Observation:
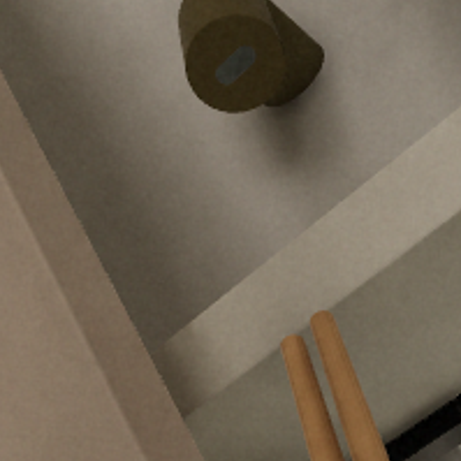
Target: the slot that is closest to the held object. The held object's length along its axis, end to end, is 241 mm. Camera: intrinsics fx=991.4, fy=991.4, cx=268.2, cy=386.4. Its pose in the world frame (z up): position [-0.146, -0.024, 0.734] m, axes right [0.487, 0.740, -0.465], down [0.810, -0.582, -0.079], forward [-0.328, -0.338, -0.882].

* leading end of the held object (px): (306, 330)
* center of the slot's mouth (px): (235, 65)
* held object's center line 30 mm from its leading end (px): (339, 432)
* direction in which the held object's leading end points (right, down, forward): [-0.15, -0.61, 0.78]
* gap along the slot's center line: 145.5 mm
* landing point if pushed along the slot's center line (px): (232, 59)
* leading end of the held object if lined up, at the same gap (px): (310, 338)
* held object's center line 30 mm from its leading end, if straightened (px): (334, 432)
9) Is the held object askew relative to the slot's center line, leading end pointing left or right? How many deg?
left, 1.7°
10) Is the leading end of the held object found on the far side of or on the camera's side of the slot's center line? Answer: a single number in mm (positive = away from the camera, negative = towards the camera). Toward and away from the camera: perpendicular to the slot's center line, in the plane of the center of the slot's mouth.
-2.1
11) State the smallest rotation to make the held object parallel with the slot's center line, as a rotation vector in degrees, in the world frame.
[1, -1, -1]
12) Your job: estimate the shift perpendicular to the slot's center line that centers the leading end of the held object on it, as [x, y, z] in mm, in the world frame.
[1.2, -0.7, -1.6]
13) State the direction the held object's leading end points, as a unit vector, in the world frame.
[-0.82, -0.02, -0.57]
